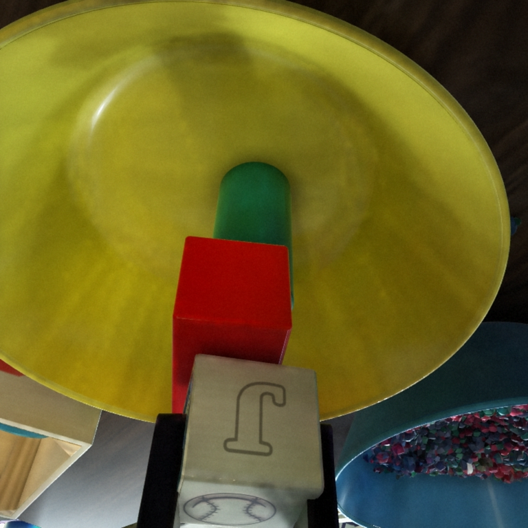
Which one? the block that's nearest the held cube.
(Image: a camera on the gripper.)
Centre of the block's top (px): (223, 388)
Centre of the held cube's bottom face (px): (245, 389)
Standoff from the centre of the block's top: 3 mm
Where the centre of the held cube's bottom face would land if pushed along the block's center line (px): (246, 378)
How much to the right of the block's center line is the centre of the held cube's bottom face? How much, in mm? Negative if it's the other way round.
+6
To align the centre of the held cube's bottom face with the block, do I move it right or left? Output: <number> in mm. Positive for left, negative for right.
+6
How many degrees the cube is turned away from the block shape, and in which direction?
5.1° clockwise
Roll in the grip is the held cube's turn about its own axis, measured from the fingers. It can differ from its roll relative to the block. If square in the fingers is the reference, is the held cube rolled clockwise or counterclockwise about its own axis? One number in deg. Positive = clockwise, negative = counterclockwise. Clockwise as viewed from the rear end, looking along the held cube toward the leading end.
+6.7
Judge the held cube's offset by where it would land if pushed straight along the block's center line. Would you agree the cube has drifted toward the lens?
Yes
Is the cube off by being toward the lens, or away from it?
Toward the lens, 6 mm.
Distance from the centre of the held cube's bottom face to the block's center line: 8 mm
